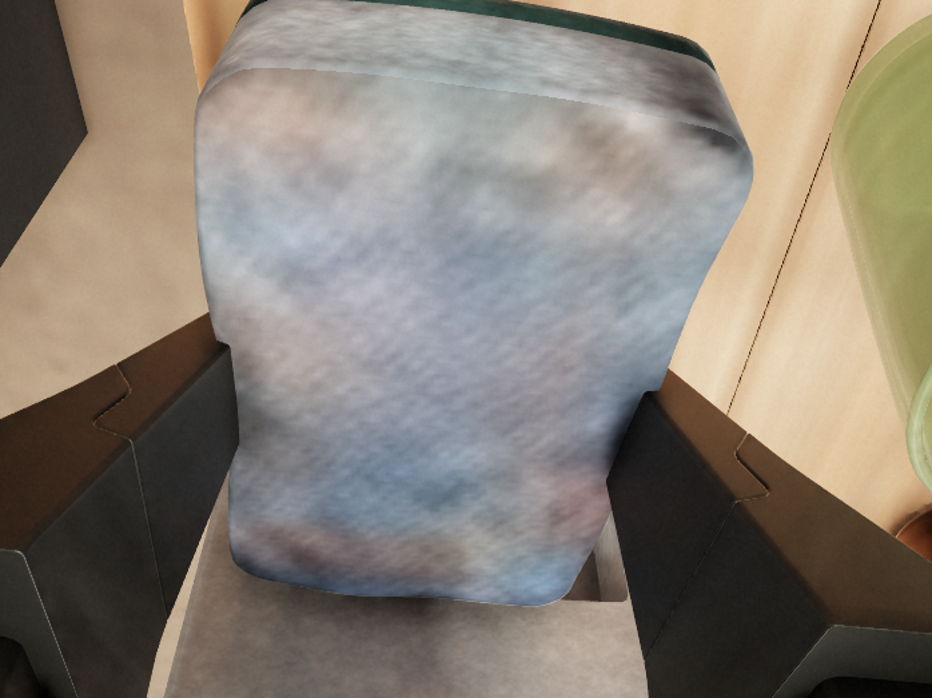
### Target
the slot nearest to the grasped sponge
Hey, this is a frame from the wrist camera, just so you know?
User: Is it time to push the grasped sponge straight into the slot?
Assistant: No. Move the grasped sponge 14.5 mm right and 10.1 mm to the far side. Then push it straight in.
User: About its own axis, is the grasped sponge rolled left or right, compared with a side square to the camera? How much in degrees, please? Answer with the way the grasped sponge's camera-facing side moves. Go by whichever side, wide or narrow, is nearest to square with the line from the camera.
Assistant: 4° right
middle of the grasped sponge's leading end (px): [404, 546]
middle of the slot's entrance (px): [474, 540]
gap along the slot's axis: 7.9 mm
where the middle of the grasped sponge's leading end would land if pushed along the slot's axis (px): [402, 567]
